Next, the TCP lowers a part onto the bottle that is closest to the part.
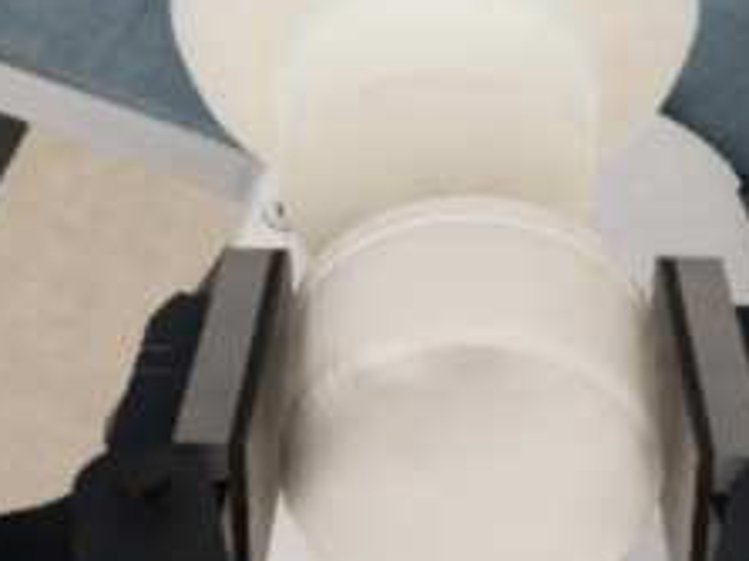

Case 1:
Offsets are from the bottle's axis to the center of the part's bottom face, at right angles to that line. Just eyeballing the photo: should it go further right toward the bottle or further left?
It should go further left.
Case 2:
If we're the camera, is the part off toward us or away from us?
away from us
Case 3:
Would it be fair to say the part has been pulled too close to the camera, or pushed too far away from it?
pushed
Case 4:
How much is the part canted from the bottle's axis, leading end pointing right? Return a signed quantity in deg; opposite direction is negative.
1
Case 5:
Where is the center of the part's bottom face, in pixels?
(469, 341)
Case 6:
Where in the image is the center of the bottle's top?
(437, 192)
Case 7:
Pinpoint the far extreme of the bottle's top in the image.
(440, 303)
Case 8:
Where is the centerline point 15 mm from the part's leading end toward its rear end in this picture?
(470, 442)
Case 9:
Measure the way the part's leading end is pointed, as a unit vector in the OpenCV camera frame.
[0.02, -0.51, 0.86]
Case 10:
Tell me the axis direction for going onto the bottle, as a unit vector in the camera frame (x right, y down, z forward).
[0.00, -0.59, 0.81]
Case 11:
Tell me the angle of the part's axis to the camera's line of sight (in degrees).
42
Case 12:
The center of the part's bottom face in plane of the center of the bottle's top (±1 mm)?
no
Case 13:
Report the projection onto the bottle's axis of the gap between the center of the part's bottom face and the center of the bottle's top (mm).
10
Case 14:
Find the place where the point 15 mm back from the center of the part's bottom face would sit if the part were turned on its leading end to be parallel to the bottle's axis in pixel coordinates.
(473, 452)
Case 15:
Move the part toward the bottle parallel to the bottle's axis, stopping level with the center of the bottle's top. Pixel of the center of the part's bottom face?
(467, 277)
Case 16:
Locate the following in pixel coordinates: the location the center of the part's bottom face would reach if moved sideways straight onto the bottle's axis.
(438, 255)
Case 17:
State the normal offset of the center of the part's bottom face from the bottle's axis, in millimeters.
14
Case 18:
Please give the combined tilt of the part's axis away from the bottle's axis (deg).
6
